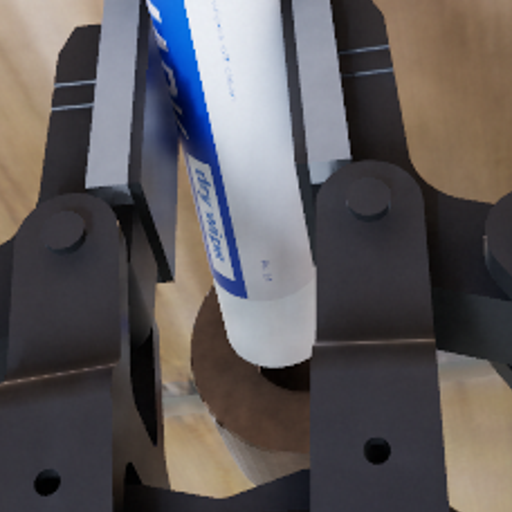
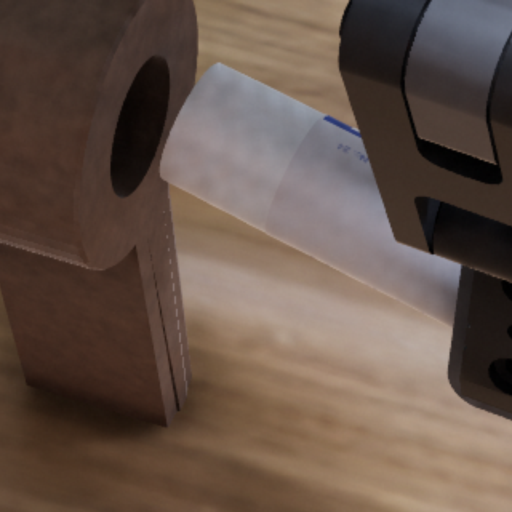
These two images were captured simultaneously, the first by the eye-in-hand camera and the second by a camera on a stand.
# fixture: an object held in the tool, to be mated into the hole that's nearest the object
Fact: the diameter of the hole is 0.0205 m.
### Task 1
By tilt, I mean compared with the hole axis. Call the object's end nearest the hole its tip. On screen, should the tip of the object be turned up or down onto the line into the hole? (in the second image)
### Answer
down
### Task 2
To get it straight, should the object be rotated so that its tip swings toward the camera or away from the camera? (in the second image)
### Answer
Away from the camera
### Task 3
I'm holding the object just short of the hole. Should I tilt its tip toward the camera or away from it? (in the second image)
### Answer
Away from the camera.
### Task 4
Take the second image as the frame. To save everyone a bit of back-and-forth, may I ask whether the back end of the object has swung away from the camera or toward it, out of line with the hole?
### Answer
Away
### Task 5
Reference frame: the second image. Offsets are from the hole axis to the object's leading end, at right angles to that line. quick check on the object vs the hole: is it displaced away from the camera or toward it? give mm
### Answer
away from the camera, 2.5 mm
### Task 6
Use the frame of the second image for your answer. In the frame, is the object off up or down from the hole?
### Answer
up
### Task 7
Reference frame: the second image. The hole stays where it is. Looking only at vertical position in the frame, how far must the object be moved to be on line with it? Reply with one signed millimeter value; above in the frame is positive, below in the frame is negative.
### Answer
-2.7 mm
